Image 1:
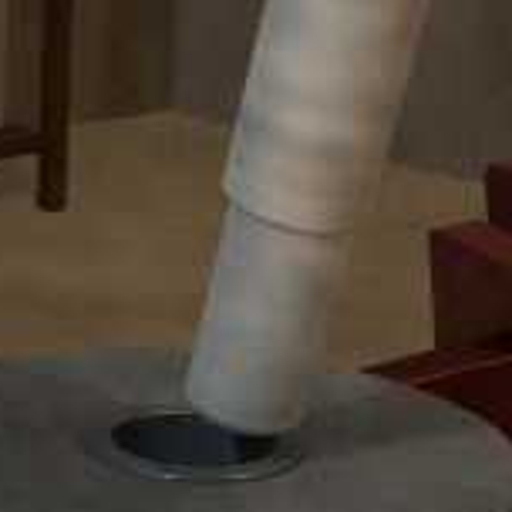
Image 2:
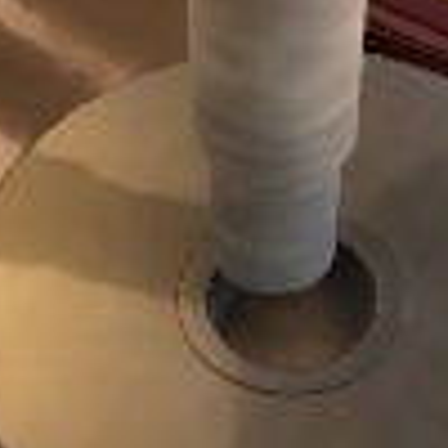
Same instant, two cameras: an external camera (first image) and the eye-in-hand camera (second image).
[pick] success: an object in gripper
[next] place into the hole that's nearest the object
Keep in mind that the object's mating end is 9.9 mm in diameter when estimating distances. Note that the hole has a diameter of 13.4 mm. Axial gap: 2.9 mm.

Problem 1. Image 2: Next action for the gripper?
Tilt the object's top 12 degrees to the near side, pivoting on its lower end. Move the object 2 mm right and 3 mm to the near side. Then push it straight in.
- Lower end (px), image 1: (241, 411)
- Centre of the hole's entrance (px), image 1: (194, 438)
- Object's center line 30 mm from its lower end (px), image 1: (329, 68)
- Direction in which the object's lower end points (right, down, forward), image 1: [-0.24, 0.87, 0.44]
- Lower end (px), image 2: (273, 253)
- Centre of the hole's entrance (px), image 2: (292, 298)
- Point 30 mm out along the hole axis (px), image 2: (298, 173)
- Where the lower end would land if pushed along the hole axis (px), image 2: (273, 263)
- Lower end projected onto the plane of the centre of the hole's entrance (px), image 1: (239, 444)
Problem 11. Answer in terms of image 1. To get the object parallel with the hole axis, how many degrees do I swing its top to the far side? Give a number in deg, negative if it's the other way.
+8
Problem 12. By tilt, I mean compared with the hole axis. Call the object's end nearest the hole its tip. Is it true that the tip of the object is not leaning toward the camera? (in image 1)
Yes
